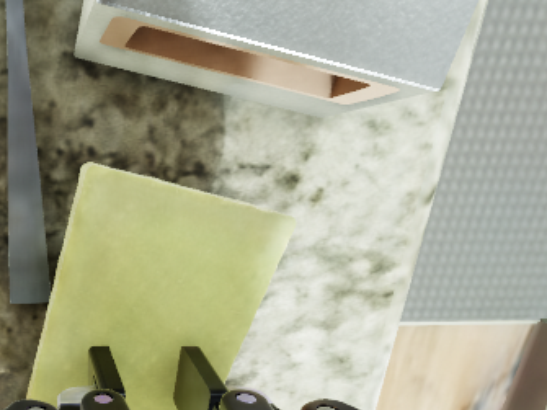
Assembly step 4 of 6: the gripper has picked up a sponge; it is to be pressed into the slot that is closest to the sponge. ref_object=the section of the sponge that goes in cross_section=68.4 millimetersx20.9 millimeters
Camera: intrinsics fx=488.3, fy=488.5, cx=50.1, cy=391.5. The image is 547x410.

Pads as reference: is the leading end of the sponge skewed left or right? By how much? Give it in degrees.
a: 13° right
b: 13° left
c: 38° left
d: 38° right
a
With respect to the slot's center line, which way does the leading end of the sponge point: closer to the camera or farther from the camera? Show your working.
If it were straight, the sponge would be seen about 87° from end-on
It's seen about 92° from end-on
Its back end leans 92 - 87 = 5° farther from the camera, so its leading end points closer to the camera
Final answer: closer
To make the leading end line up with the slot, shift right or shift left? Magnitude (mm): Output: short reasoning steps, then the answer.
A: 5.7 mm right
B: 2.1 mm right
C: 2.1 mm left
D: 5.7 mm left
Leading end at [189, 187], slot at [244, 65]
Gap along the axis ≈ 35.5 mm
Pushed straight in, it lands at [225, 57]
Its miss has a component of 20.0 px left
Scale that way ≈ 3.5 px/mm
Offset = 20.0 / 3.5 = 5.7 mm
Final answer: A
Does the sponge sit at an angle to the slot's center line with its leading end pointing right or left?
right
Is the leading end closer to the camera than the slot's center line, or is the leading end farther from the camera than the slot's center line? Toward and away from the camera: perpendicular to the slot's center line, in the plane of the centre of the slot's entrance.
closer
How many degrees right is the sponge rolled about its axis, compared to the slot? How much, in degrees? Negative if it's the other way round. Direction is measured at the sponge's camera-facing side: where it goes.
-1
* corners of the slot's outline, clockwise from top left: [139, 24], [375, 85], [329, 98], [123, 46]
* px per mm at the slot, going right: 3.5
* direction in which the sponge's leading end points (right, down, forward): [0.23, -0.86, -0.46]
